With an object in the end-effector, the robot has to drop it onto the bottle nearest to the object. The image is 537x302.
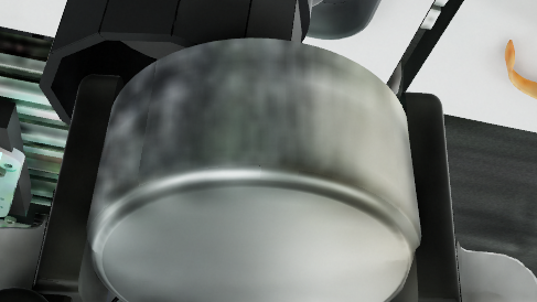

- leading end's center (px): (259, 143)
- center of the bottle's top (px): (165, 109)
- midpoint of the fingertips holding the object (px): (262, 101)
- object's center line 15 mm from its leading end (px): (256, 219)
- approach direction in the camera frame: [0.11, -0.85, 0.52]
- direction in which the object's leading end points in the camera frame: [0.00, -0.76, 0.64]
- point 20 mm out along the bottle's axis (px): (141, 213)
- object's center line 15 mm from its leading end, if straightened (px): (247, 225)
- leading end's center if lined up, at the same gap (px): (158, 138)
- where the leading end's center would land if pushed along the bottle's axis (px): (263, 113)
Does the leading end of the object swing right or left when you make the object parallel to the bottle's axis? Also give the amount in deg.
right, 4°
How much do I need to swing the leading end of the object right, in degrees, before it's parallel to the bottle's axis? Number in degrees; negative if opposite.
+4
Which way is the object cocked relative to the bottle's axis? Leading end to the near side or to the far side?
far side
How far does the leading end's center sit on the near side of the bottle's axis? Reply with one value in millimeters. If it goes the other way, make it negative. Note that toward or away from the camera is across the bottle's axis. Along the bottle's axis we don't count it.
+5
